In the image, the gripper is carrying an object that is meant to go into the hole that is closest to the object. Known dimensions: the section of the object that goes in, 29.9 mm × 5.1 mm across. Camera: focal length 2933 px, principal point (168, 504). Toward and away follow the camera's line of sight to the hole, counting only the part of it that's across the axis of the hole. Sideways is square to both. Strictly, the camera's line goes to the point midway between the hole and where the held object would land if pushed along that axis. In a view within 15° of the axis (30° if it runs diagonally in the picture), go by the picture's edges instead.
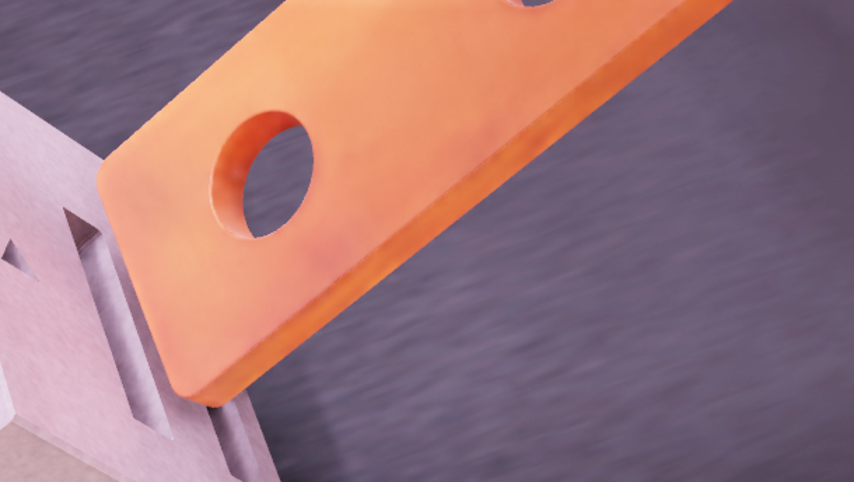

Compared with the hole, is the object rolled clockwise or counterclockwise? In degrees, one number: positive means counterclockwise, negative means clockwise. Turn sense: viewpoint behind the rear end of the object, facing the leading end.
10
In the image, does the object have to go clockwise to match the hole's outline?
Yes.
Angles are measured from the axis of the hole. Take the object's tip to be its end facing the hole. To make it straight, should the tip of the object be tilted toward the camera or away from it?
The tip should be tilted 6° toward the camera.
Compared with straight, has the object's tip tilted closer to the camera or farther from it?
Farther from the camera.
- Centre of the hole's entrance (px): (117, 321)
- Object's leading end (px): (149, 293)
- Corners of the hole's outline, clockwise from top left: (62, 206), (102, 231), (175, 442), (133, 418)
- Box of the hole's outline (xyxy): [62, 206, 175, 442]
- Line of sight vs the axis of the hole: 69°
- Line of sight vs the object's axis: 64°
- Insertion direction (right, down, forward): [-0.72, 0.58, 0.38]
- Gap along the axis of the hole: 4 mm
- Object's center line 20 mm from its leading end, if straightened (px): (295, 168)
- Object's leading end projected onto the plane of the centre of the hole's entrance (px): (117, 320)
